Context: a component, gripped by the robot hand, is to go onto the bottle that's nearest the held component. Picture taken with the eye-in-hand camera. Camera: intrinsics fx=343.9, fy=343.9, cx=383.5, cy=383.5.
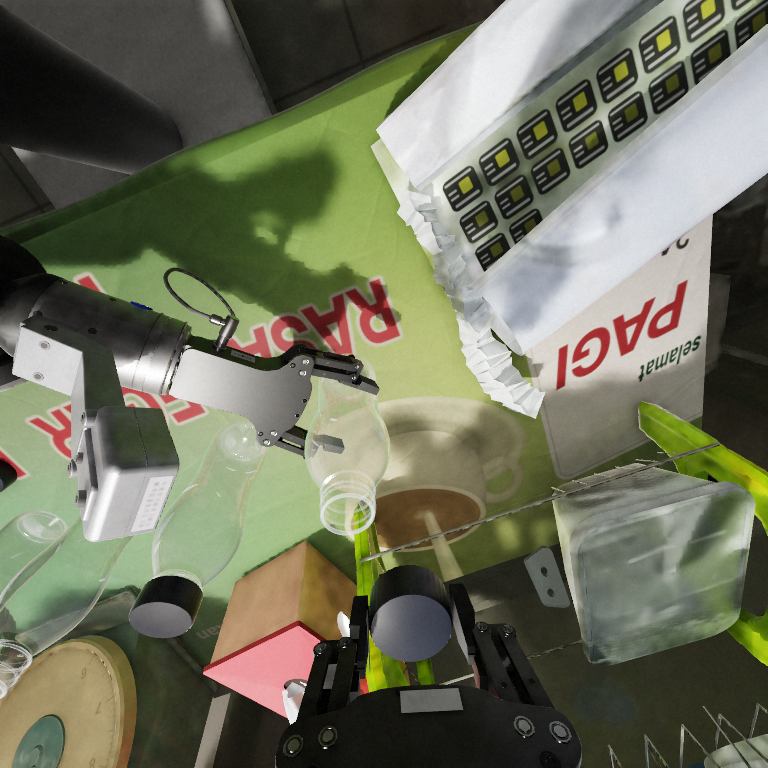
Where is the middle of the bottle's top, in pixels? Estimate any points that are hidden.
[348, 516]
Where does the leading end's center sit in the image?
[408, 598]
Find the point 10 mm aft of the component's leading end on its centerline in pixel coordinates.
[409, 614]
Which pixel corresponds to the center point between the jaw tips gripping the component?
[409, 605]
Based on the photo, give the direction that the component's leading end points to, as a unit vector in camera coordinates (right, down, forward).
[-0.02, -0.20, 0.98]
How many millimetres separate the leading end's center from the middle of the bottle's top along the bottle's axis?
42 mm
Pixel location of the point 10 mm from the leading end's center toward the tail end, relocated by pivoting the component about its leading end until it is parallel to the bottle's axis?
[411, 618]
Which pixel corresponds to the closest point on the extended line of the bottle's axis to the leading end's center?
[348, 581]
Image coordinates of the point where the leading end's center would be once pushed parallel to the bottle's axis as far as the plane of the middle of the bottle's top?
[397, 532]
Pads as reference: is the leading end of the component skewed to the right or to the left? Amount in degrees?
0°
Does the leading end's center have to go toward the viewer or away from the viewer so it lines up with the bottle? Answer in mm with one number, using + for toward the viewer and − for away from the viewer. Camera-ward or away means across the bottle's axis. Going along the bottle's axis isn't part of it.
19
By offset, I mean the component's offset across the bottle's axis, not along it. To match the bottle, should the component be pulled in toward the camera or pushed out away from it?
Pulled in
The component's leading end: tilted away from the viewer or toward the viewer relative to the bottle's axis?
Away
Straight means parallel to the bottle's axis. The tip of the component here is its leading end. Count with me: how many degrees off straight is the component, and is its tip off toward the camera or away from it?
13 degrees, away from the camera.
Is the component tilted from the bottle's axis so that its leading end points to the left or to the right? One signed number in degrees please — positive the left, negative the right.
-4
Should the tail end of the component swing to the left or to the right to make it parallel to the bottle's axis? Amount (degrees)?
Right, 4°
